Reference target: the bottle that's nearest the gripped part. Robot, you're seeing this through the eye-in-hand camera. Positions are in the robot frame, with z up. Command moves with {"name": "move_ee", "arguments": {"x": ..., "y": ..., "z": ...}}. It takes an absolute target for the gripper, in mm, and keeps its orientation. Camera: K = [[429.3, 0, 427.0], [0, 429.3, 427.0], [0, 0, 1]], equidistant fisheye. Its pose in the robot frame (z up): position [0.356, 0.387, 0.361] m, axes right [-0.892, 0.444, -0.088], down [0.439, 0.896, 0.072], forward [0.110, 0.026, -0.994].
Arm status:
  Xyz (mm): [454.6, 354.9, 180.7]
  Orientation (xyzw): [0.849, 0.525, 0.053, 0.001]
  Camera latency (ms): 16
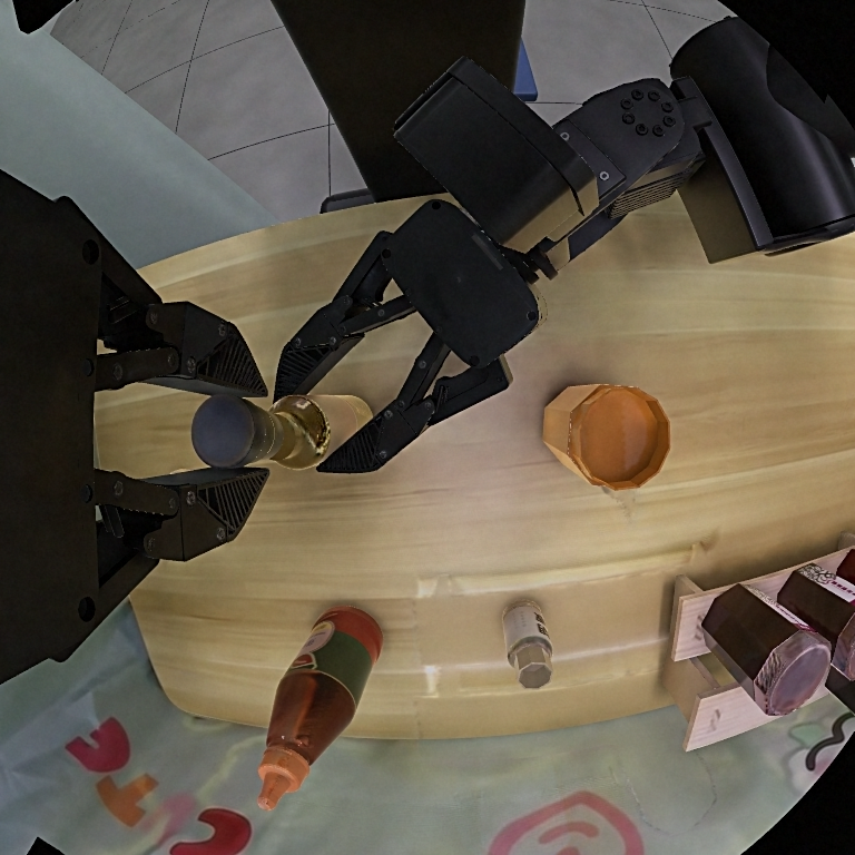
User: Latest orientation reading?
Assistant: [0.849, 0.525, 0.053, 0.001]

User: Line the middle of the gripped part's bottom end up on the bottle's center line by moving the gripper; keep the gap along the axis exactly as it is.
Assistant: {"name": "move_ee", "arguments": {"x": 450.1, "y": 358.9, "z": 180.7}}

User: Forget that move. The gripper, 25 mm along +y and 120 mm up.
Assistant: {"name": "move_ee", "arguments": {"x": 454.6, "y": 379.9, "z": 300.7}}
